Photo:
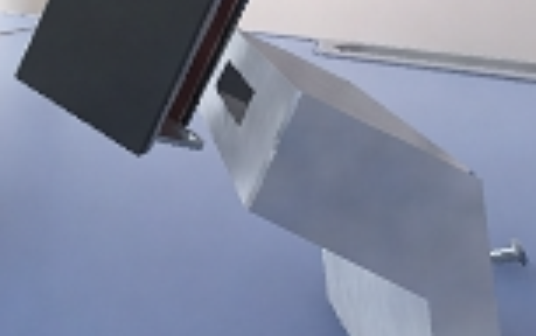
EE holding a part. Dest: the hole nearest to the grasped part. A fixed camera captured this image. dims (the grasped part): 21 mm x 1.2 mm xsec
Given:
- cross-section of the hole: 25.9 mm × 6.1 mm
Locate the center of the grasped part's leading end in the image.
(203, 145)

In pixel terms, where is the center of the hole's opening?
(232, 89)

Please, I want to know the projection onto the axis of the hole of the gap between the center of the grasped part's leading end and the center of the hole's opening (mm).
2 mm

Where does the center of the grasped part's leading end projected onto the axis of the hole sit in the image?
(222, 84)

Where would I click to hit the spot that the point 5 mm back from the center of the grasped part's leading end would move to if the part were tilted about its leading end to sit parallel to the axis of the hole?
(175, 131)

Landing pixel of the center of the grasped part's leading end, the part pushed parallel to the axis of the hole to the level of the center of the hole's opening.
(214, 150)

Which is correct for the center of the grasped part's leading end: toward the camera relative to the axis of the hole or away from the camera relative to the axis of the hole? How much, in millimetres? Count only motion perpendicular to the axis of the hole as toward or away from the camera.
Can't tell exactly from this view: probably between 8 mm toward and 2 mm away. I'd look again from closer, or from another side.

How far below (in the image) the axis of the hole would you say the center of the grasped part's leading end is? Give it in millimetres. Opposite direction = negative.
10

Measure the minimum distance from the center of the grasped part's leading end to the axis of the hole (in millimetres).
11 mm
